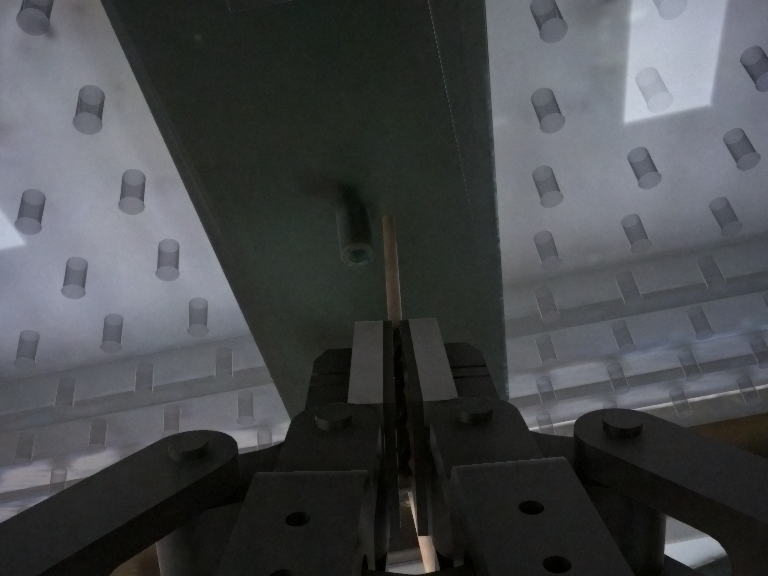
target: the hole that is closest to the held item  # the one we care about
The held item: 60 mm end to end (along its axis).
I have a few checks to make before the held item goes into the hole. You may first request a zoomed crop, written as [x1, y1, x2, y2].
[210, 30, 560, 380]
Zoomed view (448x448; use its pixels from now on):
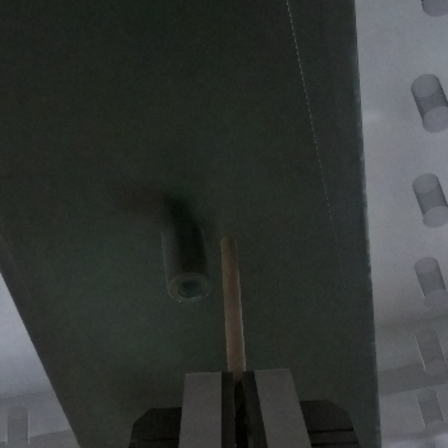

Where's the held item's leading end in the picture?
(228, 240)

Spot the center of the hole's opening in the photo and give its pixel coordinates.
(189, 289)

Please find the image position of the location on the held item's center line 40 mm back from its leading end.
(241, 442)

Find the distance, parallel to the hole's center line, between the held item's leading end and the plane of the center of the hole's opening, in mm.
9.8 mm

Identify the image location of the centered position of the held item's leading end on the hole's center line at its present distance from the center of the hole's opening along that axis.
(195, 330)

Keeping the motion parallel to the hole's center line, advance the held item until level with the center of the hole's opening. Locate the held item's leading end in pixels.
(220, 198)

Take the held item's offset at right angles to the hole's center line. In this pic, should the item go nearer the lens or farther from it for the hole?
Farther

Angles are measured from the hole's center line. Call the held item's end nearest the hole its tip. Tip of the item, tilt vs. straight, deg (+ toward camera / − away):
-3°

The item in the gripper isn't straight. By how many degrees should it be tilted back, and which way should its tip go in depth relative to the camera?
3°, tip toward the camera

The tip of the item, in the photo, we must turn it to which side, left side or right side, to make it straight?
left

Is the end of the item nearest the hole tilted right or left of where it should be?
right

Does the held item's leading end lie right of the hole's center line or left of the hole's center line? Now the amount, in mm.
right, 7.7 mm

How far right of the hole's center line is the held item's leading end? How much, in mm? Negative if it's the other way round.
+7.7
